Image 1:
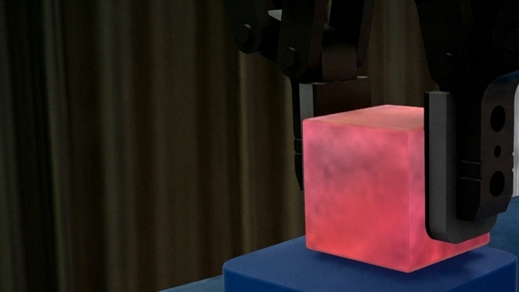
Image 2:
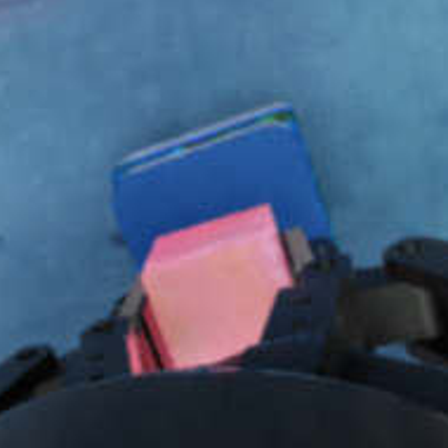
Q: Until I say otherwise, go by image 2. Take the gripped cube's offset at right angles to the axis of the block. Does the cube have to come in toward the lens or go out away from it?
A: in
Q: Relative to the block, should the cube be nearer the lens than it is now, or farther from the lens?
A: Nearer
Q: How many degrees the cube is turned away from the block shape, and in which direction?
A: 2° clockwise
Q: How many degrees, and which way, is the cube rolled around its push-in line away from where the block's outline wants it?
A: 2° clockwise.
